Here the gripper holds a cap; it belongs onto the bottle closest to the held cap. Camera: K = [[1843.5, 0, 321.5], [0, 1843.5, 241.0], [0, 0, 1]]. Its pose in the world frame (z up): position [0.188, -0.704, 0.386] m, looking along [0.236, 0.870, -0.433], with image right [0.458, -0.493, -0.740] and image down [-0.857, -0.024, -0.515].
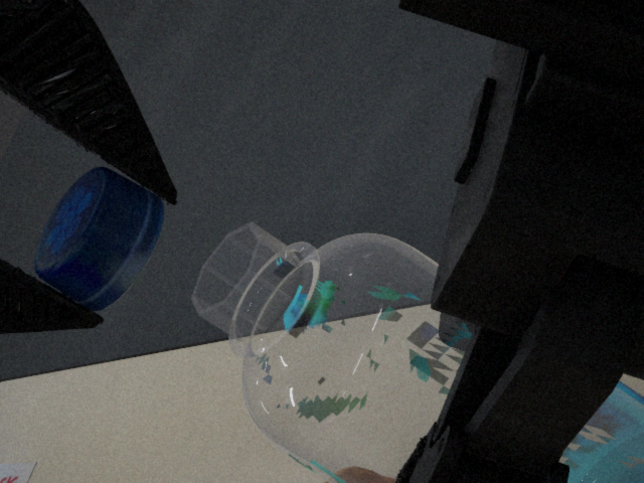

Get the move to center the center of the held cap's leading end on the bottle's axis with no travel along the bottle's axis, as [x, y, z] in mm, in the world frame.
[8.3, -10.3, 0.0]

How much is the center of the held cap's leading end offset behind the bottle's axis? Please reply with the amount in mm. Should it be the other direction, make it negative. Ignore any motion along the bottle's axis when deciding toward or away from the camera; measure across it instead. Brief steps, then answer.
Leading end at [126, 254], bottle at [225, 268]
Gap along the axis ≈ 19.8 mm
Pushed straight on, it lands at [190, 296]
Its miss has a component of 14.0 px away from the viewer
Scale that way ≈ 1.67 px/mm
Offset = 14.0 / 1.67 = 8.4 mm
=> 8.4

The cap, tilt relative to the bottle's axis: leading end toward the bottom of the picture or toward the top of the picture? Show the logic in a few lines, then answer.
Leading end at [126, 254]
10 mm back along its center line: [91, 233]
If it were straight, that would be at [92, 232]
The difference has a component of 1.7 px toward the bottom of the picture
At about 4.28 px/mm, that's 1.7 / 4.28 = 0.4 mm
Its back end leans asin(0.4 / 10) = 2° that way, so its leading end points toward the top of the picture
=> up

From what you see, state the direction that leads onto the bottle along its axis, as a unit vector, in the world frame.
[0.00, 0.00, -1.00]

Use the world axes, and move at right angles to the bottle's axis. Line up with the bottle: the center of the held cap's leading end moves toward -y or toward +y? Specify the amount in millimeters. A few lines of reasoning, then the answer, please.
Move toward the bottom of the picture ≈ -10.2 mm, along [-0.98, 0.21, 0.00]
Move away from the viewer ≈ -8.4 mm, along [0.21, 0.98, 0.00]
y: -10.2 × 0.21 + -8.4 × 0.98 = -10.4 mm
=> 10.4 mm -y

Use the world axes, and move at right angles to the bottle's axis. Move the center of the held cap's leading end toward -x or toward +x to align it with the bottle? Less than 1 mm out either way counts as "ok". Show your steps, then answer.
Move toward the bottom of the picture ≈ -10.2 mm, along [-0.98, 0.21, 0.00]
Move away from the viewer ≈ -8.4 mm, along [0.21, 0.98, 0.00]
x: -10.2 × -0.98 + -8.4 × 0.21 = 8.2 mm
=> +x

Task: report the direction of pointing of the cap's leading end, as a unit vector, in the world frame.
[0.03, -0.03, -1.00]
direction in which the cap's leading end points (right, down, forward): [0.77, 0.49, 0.42]
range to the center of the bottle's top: 43.8 cm
